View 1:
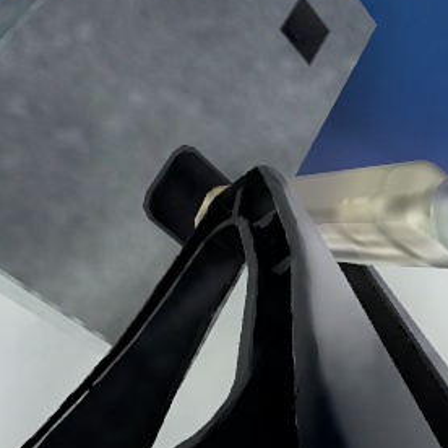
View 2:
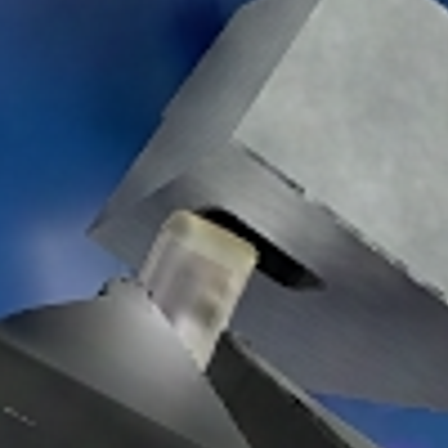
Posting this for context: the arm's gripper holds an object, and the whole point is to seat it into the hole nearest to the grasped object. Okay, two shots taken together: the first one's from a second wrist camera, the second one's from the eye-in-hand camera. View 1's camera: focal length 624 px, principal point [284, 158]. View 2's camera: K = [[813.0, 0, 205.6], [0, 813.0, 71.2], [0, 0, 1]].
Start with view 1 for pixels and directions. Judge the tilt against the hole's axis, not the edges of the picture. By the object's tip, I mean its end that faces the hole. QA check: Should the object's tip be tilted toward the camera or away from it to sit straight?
The tip should be tilted 6° toward the camera.

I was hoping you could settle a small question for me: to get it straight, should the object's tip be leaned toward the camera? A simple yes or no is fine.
Yes

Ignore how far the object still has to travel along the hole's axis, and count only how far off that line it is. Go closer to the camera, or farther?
Closer.

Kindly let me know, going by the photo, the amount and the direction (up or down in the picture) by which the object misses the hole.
Down, 3.3 mm

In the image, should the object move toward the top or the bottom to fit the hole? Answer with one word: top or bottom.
top

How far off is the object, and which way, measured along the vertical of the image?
3.3 mm toward the bottom

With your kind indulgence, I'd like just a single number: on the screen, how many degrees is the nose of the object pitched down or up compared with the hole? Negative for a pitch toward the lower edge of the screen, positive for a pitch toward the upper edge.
-3°

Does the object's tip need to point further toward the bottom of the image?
No

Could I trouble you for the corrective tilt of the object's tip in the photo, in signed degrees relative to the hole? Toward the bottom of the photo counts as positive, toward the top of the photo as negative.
-3°

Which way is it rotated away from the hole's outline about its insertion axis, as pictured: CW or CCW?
CCW

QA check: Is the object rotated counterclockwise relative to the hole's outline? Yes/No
Yes

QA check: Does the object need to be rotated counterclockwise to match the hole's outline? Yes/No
No
